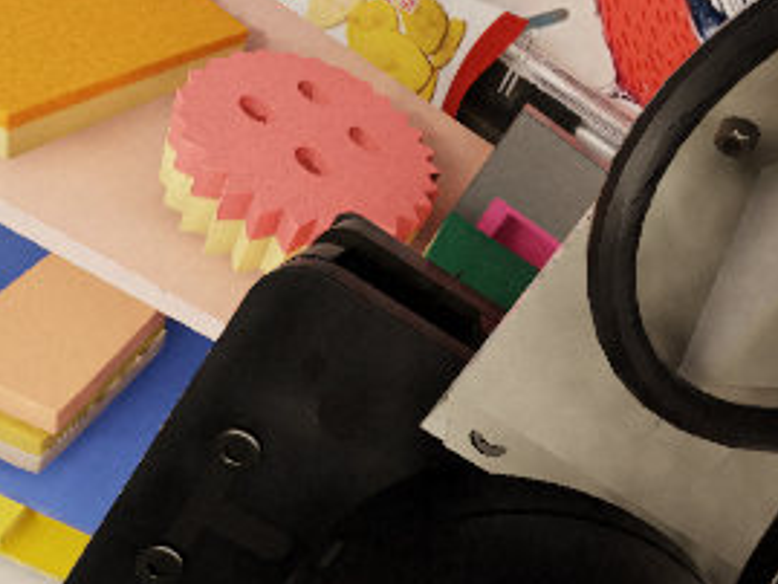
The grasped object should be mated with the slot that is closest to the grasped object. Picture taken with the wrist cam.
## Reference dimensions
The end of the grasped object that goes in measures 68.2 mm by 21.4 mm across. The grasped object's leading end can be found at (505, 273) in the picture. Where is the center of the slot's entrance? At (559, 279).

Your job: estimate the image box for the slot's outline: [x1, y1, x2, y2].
[478, 212, 639, 343]
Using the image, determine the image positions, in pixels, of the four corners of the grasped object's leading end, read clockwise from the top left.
(451, 209), (584, 297), (555, 333), (425, 248)
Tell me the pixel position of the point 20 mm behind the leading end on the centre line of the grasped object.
(502, 291)
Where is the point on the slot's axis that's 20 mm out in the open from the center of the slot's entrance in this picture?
(558, 298)
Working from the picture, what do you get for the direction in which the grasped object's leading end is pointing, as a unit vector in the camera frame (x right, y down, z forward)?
[0.05, -0.31, 0.95]
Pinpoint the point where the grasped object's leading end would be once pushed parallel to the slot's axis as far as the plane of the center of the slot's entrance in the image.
(505, 272)
